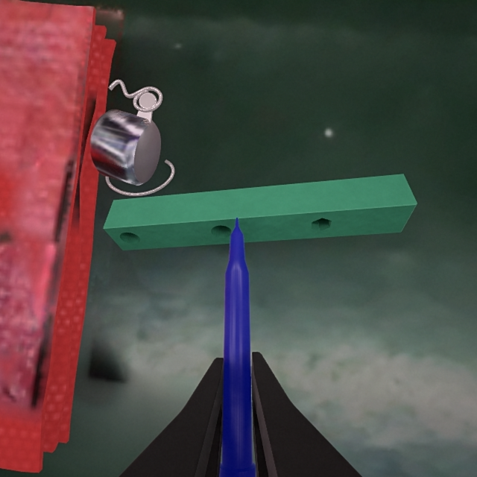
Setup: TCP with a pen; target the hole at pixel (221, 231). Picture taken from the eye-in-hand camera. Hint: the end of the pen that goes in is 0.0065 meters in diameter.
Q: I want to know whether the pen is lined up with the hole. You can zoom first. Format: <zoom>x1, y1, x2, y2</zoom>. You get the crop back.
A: <zoom>170, 130, 320, 280</zoom>
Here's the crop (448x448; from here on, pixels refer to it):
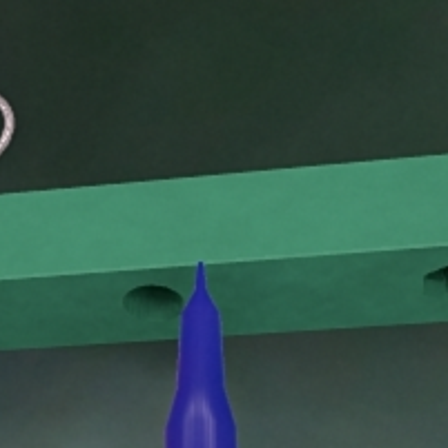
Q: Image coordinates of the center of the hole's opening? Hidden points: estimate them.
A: (153, 303)
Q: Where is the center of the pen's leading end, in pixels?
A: (200, 262)
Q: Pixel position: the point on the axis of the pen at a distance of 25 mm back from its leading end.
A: (200, 416)
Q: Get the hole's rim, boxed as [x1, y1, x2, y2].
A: [122, 284, 185, 321]
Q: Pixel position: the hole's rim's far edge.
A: (153, 321)
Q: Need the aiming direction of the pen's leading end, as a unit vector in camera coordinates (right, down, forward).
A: [0.00, -0.92, 0.39]
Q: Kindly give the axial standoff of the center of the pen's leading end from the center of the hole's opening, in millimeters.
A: 4 mm
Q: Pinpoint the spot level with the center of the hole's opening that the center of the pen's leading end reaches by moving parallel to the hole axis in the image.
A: (201, 245)
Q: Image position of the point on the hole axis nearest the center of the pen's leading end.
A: (152, 320)
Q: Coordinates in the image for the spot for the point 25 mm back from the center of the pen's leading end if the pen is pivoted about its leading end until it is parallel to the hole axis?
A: (196, 402)
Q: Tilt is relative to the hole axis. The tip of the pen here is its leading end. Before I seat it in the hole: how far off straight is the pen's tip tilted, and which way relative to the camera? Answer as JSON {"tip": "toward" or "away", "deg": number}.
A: {"tip": "toward", "deg": 12}
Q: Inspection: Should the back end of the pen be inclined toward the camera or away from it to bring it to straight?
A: The back end should be inclined 12° toward the camera.
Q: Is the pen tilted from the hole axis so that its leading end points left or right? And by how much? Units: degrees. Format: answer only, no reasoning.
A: Left, 2°
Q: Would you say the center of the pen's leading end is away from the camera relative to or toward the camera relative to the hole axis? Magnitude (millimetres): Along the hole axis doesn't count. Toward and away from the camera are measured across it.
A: Toward, 16 mm
